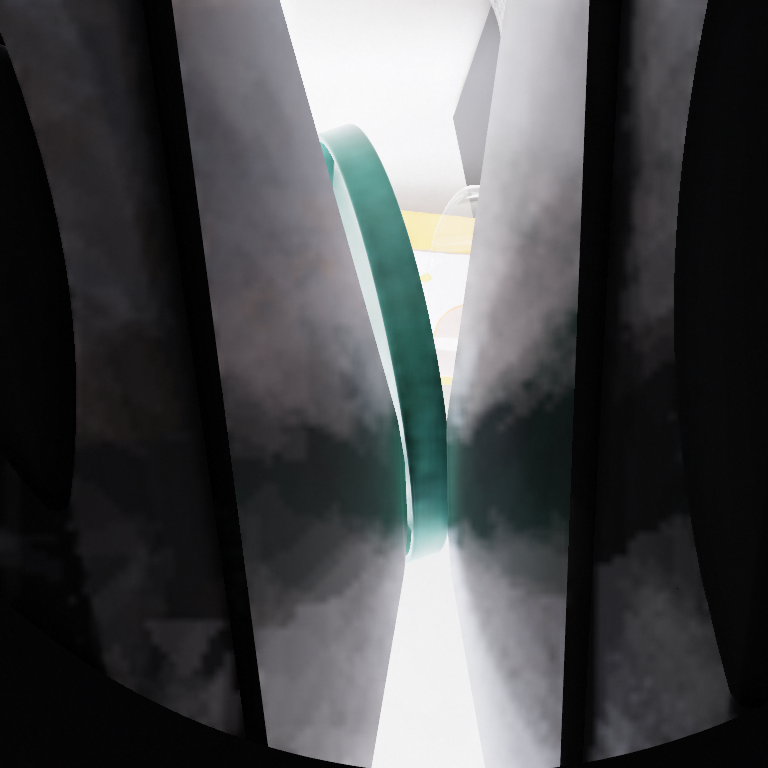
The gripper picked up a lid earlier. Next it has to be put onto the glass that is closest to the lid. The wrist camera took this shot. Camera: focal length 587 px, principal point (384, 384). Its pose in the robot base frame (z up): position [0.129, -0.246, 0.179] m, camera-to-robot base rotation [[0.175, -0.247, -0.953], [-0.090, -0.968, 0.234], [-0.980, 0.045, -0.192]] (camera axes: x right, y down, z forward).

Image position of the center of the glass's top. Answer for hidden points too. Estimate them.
(459, 348)
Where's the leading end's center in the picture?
(381, 348)
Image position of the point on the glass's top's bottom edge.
(463, 503)
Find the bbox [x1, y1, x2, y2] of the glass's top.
[419, 185, 527, 505]
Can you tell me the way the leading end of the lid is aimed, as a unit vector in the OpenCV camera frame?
[0.96, -0.21, 0.16]
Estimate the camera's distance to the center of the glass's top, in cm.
13.4 cm
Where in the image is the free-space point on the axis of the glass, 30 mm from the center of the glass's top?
(326, 353)
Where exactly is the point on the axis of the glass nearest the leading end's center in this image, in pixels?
(381, 351)
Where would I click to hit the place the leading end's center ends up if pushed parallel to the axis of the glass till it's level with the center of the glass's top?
(460, 345)
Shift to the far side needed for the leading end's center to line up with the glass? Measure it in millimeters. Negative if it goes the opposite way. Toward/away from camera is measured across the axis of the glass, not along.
0.6
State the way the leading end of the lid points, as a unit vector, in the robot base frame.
[0.07, 0.15, -0.99]
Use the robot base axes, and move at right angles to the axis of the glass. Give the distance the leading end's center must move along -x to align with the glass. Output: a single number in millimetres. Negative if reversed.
0.8
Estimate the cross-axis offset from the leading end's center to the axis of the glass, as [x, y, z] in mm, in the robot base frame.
[-0.8, -0.5, 0.0]
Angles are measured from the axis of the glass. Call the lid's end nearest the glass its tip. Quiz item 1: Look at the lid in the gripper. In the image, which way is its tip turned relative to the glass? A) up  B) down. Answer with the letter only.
A
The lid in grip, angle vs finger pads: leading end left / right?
Right
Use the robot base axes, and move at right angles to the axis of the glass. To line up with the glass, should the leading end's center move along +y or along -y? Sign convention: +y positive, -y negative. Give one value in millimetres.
-0.5
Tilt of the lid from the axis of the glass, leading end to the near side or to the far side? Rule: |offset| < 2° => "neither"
neither
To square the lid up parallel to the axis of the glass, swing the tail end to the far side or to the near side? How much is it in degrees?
Near side, 1.3°
